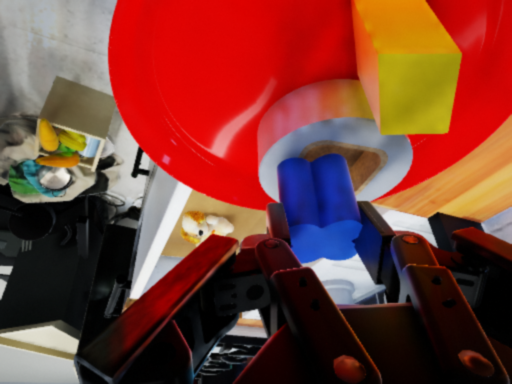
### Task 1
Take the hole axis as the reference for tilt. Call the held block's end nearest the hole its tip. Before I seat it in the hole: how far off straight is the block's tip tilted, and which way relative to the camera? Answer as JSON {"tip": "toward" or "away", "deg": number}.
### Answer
{"tip": "away", "deg": 5}

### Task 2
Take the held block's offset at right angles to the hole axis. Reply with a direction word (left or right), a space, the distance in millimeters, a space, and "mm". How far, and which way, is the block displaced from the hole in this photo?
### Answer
left 12 mm

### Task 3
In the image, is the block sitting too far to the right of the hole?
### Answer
No

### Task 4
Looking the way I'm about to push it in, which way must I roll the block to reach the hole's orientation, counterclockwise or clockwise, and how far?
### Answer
Clockwise, 22°.

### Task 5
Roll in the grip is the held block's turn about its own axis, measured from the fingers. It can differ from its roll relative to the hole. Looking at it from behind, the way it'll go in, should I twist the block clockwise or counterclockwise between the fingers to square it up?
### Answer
clockwise

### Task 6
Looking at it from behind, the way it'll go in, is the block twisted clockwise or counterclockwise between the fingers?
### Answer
counterclockwise

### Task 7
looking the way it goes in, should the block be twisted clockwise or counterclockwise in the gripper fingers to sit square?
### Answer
clockwise

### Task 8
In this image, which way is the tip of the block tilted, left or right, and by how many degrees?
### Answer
Left, 2 degrees

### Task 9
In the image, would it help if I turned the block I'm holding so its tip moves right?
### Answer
Yes
